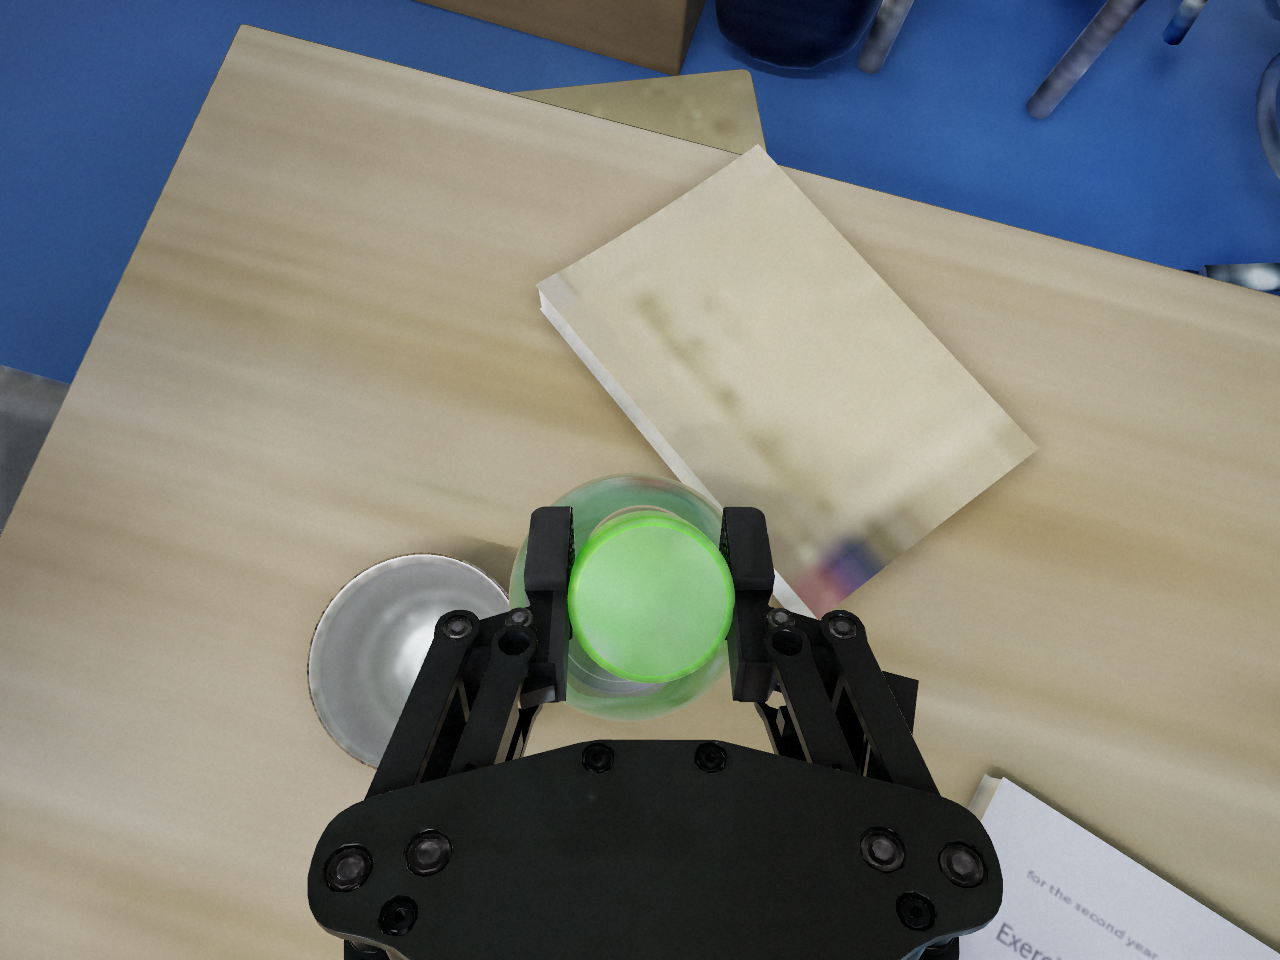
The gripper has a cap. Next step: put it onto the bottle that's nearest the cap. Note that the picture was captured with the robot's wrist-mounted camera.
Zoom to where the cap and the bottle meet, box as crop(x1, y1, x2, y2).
crop(470, 410, 790, 730)
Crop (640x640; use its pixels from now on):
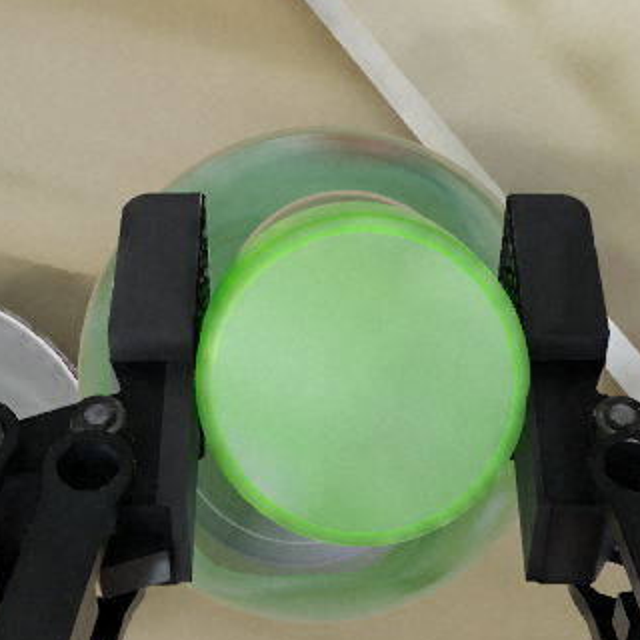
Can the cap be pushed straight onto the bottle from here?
Not yet. Tilt the cap's top 14° up in the image, pivoting on its bottom. Shift the cap 5.4 mm up in the image. Then push it straight on.
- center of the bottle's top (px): (346, 309)
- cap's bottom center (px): (355, 355)
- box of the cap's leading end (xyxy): [200, 201, 508, 510]
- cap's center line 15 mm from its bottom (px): (358, 375)
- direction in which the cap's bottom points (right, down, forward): [-0.01, 0.01, 1.00]
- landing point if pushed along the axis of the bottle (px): (352, 363)
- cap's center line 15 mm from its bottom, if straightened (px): (361, 334)
